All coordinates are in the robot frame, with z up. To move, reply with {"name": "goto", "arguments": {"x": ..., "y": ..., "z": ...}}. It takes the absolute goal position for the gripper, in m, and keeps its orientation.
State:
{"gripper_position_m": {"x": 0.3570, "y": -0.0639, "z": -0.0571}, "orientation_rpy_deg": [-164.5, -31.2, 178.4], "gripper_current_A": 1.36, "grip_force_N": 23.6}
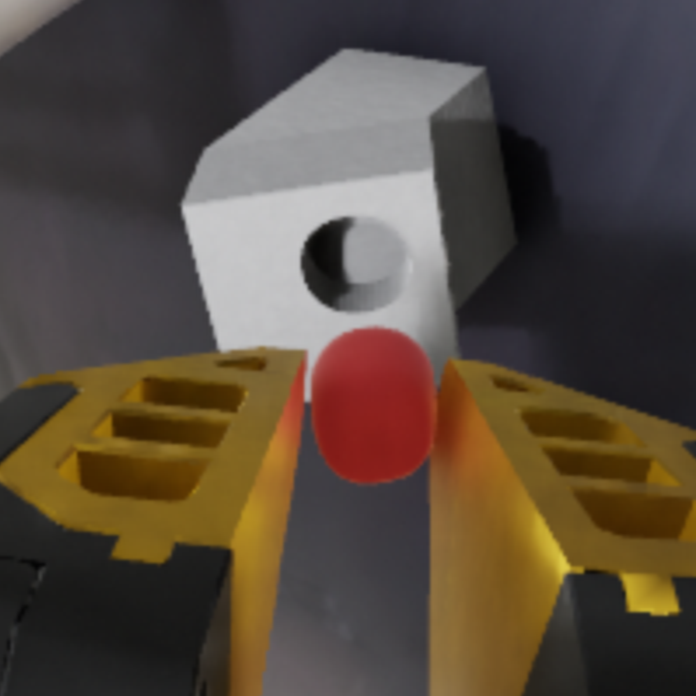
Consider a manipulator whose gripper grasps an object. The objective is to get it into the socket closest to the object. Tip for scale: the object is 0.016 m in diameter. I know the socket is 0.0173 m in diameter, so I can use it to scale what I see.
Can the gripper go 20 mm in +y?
{"name": "goto", "arguments": {"x": 0.3570, "y": -0.0439, "z": -0.0571}}
